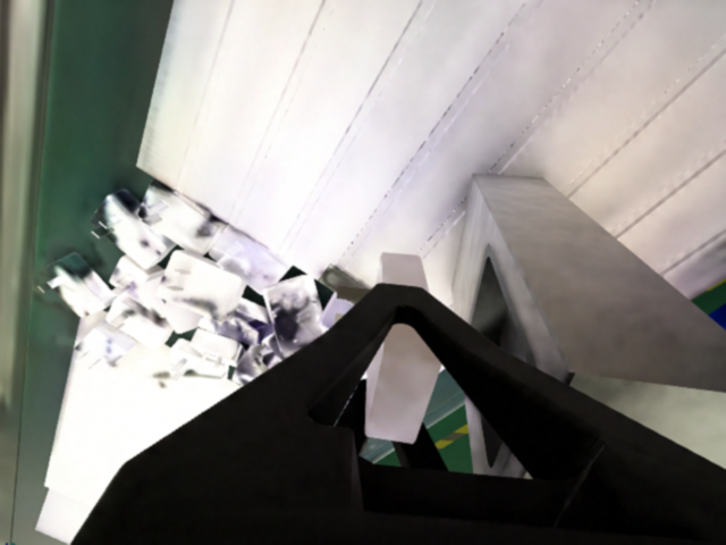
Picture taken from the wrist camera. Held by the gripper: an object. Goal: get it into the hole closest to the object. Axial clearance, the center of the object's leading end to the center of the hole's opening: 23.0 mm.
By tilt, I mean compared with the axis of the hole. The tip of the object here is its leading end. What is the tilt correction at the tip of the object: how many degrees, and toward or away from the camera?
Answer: 9.6° toward the camera
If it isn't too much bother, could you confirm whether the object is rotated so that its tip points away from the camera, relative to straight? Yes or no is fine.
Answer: Yes
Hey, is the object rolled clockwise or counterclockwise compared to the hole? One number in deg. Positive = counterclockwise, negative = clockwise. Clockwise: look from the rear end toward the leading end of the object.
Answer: +0.8
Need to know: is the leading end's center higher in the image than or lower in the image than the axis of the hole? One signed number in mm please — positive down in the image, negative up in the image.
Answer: -0.5
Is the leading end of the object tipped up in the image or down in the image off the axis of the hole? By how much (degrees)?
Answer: 0.0°
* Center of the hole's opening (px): [488, 348]
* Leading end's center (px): [417, 338]
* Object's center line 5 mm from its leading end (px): [402, 336]
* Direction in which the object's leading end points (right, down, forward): [0.99, 0.13, 0.03]
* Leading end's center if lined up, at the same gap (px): [417, 339]
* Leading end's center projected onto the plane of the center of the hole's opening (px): [488, 347]
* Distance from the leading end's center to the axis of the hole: 0.5 mm
